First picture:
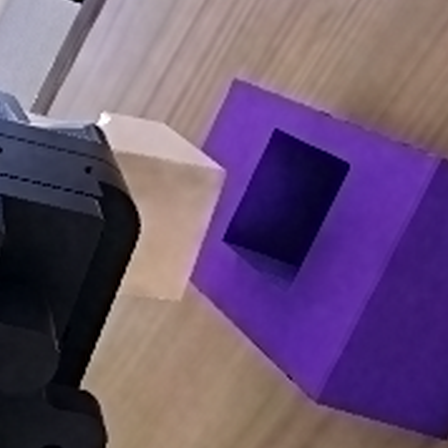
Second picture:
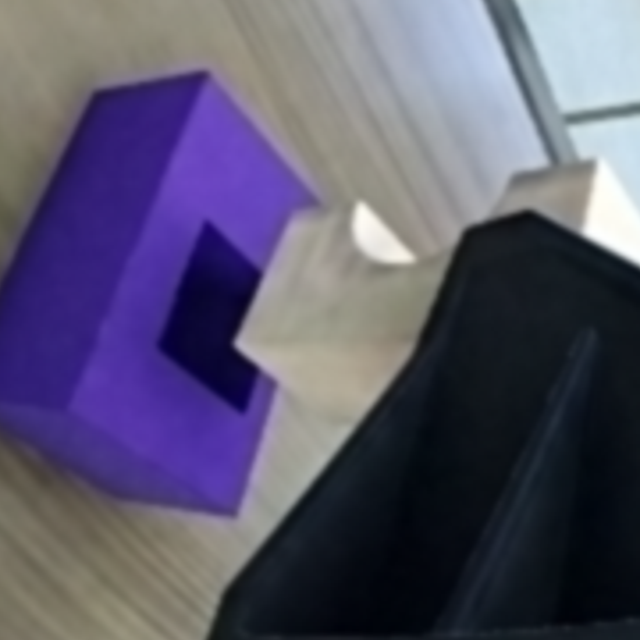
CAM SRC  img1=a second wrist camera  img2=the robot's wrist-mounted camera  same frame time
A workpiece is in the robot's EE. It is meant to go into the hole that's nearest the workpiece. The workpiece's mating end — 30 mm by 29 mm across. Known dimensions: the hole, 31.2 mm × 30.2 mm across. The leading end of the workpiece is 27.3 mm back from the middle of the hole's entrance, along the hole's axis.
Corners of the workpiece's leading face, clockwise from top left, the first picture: (168, 124), (234, 171), (183, 302), (127, 239)
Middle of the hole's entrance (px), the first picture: (280, 206)
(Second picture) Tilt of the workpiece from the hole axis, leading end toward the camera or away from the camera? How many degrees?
8 degrees away
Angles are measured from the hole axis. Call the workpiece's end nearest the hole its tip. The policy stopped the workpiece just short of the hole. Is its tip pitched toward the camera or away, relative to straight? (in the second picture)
Its tip is pitched away from the camera.
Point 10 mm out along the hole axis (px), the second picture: (264, 318)
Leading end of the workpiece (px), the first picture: (175, 208)
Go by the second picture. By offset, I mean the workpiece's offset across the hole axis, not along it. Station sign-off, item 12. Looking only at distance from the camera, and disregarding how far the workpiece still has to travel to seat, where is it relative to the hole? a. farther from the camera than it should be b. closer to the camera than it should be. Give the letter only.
b
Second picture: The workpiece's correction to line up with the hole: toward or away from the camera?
Away
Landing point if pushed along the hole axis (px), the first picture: (277, 244)
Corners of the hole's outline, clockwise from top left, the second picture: (204, 216), (283, 293), (245, 416), (155, 347)
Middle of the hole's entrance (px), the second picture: (224, 318)
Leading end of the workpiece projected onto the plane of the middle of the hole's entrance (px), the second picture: (195, 320)
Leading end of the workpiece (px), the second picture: (310, 320)
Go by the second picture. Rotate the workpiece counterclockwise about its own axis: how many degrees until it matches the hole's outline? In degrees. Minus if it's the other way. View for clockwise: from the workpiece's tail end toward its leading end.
4
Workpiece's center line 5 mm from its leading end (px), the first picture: (155, 205)
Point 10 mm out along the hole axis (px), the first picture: (245, 193)
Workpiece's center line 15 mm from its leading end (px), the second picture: (375, 318)
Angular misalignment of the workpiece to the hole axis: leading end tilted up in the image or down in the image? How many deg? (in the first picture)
8 degrees up
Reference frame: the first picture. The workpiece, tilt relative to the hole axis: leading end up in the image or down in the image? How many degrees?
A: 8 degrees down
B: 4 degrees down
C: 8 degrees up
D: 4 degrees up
C
